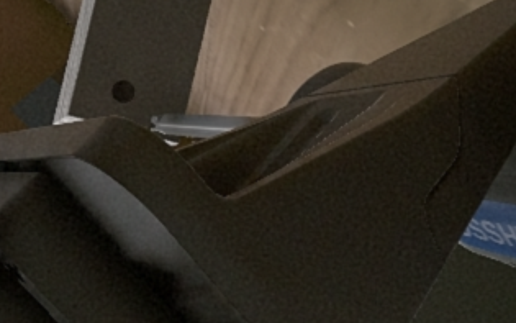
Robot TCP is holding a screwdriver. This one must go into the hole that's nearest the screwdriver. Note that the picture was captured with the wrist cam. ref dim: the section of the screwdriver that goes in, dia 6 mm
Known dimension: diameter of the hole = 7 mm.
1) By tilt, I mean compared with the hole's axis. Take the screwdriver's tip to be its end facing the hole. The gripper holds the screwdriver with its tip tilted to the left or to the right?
The tip is tilted to the left.

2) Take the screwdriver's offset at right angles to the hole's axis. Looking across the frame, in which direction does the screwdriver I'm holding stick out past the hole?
To the right.

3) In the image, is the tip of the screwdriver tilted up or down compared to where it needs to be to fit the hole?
up

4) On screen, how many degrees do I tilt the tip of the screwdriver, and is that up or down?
5°, down

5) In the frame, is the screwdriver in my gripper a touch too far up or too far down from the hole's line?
down

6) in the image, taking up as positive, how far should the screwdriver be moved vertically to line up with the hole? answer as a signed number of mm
+10 mm

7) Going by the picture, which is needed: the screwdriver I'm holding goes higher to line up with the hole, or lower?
higher
